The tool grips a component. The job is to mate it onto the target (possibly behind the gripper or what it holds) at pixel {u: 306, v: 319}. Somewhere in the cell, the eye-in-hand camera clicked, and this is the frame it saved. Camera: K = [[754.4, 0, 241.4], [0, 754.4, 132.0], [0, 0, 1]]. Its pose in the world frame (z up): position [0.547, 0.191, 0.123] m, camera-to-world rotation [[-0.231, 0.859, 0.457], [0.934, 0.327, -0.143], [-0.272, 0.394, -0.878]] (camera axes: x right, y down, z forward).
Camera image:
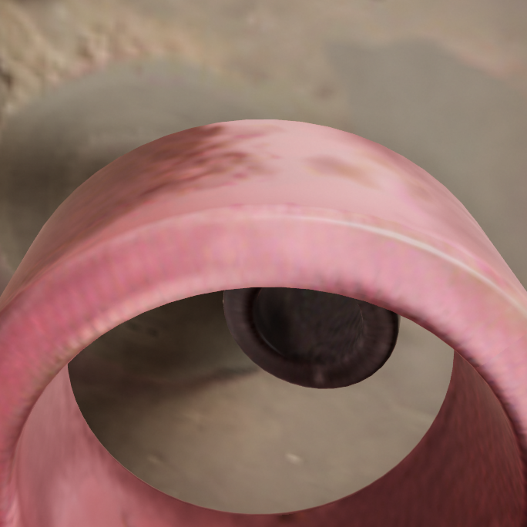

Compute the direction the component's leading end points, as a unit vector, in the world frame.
[0.18, -0.24, -0.96]
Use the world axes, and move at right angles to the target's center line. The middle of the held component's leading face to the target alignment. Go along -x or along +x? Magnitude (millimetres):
+x, 1.2 mm
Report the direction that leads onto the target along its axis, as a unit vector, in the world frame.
[0.00, 0.00, -1.00]
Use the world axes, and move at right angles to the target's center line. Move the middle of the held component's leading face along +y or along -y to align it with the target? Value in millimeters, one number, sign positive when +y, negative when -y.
+4.6
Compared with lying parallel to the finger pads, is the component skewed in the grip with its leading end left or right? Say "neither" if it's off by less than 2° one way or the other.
neither
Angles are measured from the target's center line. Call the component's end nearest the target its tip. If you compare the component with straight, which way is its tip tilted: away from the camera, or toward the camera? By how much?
Away from the camera, 10 degrees
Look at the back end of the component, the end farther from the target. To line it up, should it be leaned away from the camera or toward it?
Away
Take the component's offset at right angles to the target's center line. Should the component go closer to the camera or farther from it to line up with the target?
Farther
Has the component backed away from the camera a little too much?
No
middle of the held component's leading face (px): (260, 357)
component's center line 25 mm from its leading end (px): (265, 492)
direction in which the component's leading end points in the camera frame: [0.00, -0.30, 0.95]
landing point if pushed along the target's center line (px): (280, 303)
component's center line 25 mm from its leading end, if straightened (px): (203, 505)
